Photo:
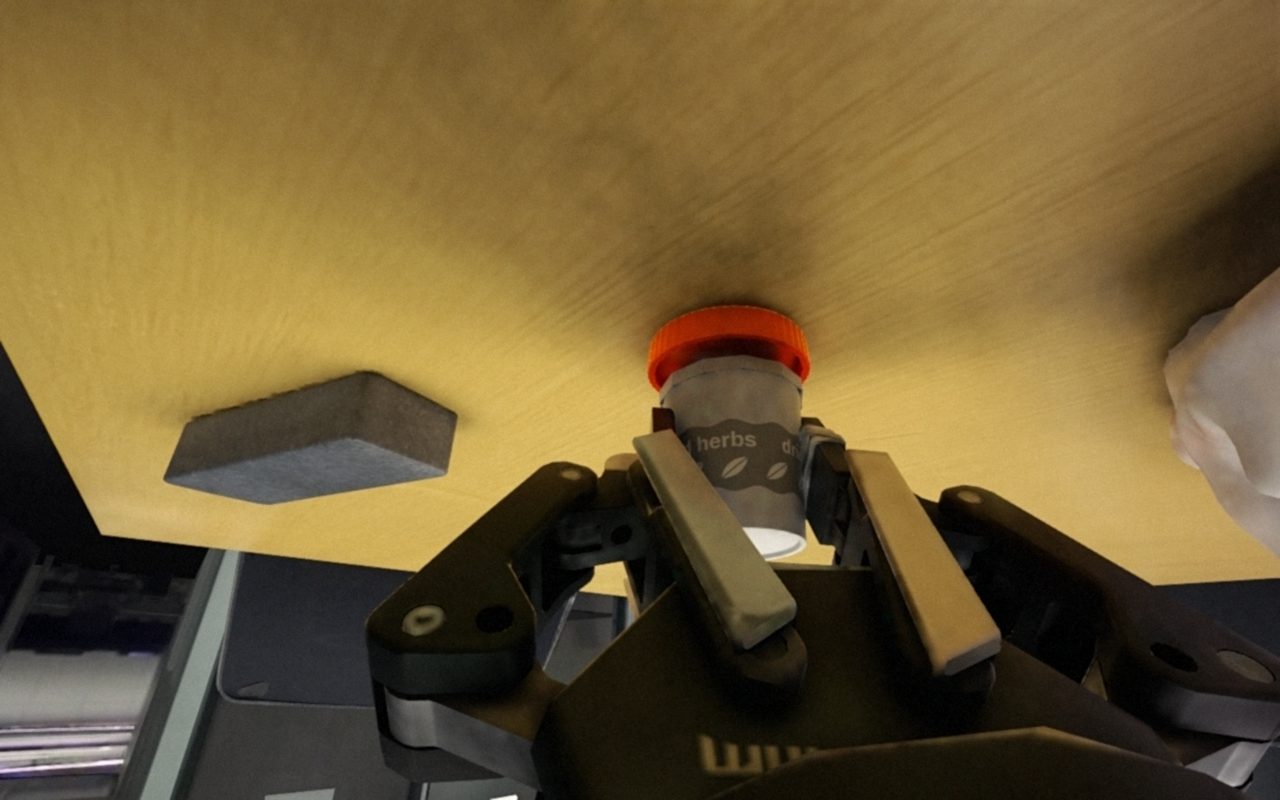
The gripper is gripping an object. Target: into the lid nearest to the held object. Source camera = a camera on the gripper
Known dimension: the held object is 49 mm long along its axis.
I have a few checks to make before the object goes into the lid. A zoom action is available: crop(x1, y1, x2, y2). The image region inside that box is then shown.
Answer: crop(600, 280, 860, 540)
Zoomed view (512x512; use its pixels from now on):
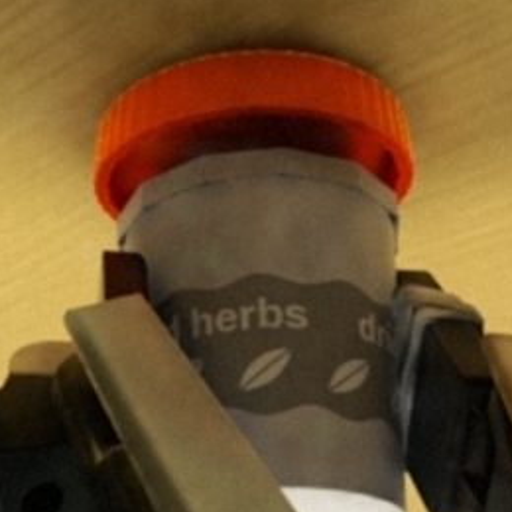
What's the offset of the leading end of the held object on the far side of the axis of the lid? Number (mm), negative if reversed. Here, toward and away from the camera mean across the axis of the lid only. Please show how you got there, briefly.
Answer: Leading end at (256, 224), lid at (250, 189)
Gap along the axis ≈ 4.9 mm
Pushed straight in, it lands at (254, 198)
Its miss has a component of 9.2 px away from the camera
Scale that way ≈ 2.8 px/mm
Offset = 9.2 / 2.8 = 3.3 mm
=> 3.3
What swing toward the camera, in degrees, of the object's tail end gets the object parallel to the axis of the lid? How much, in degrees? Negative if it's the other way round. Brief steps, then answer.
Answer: If it were straight, the object would be seen about 64° from end-on
It's seen about 60° from end-on
Its tail end leans 64 - 60 = 4° toward the camera, so its leading end points away from the camera
=> -4
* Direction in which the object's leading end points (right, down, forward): [0.02, -0.87, 0.49]
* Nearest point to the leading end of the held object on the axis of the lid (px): (252, 216)
